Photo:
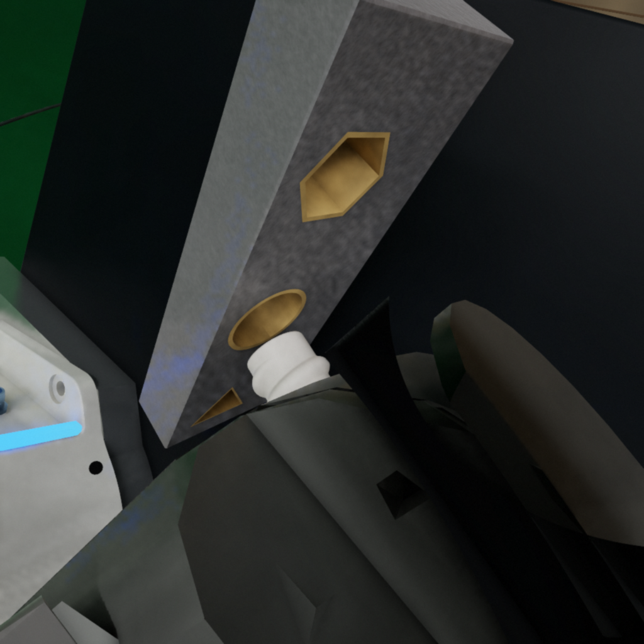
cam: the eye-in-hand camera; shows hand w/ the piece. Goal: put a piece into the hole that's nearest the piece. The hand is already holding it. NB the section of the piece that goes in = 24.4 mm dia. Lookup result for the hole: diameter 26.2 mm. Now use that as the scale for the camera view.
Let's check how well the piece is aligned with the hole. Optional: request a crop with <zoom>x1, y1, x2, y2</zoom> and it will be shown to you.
<zoom>180, 260, 350, 430</zoom>
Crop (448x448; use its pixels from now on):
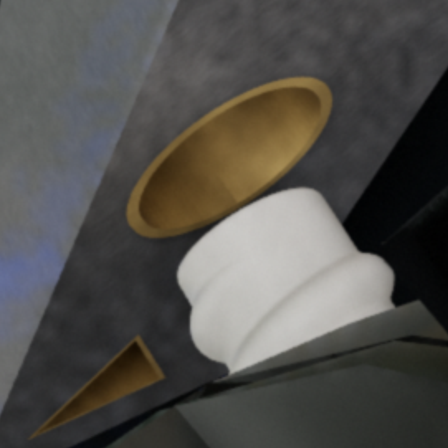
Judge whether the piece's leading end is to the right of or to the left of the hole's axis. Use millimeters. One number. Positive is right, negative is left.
-3.7
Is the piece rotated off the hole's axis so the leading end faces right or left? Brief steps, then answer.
Leading end at [249, 237]
10 mm back along its center line: [292, 305]
If it were straight, that would be at [296, 302]
The difference has a component of 4.7 px left
At about 8.59 px/mm, that's 4.7 / 8.59 = 0.5 mm
Its tail end leans asin(0.5 / 10) = 3° that way, so its leading end points right
Answer: right
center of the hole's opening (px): [232, 160]
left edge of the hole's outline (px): [143, 222]
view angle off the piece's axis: 70°
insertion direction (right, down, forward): [-0.58, -0.75, 0.33]
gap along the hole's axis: 9.4 mm
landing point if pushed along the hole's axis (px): [208, 178]
